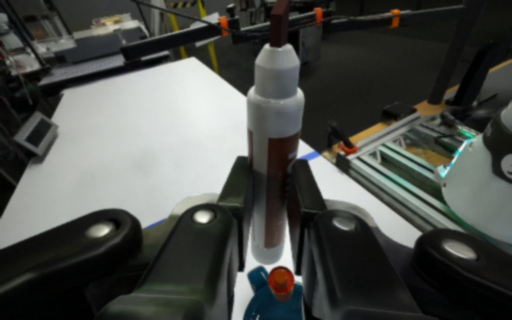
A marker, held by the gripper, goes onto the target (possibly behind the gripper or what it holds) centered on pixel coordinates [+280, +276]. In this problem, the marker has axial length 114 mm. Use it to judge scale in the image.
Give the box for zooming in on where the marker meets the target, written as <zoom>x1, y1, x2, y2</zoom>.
<zoom>200, 170, 330, 300</zoom>
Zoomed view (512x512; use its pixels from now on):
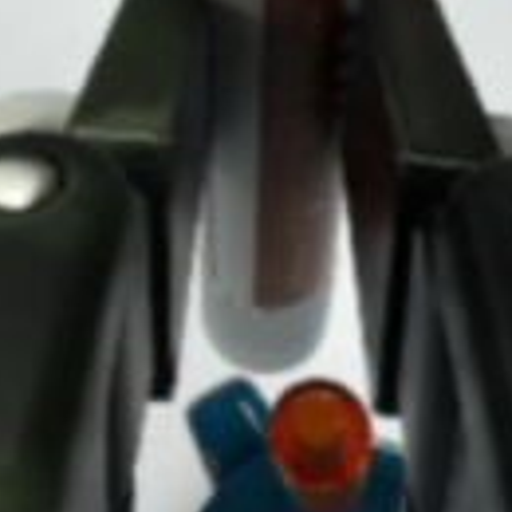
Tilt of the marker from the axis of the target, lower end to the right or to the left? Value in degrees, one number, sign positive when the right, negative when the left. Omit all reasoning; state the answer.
-7
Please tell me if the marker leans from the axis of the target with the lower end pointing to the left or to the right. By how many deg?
7° left
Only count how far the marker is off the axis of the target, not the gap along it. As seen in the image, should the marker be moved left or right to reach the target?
Right
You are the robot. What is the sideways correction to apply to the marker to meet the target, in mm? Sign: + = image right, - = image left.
+5.3 mm
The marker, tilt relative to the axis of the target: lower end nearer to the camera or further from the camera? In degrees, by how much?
1° further
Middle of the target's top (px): (316, 418)
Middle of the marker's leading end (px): (264, 311)
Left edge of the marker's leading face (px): (200, 318)
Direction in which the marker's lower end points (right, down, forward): [0.00, 0.76, 0.65]
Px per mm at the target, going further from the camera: 6.1
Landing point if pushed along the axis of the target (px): (288, 432)
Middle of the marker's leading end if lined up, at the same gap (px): (299, 295)
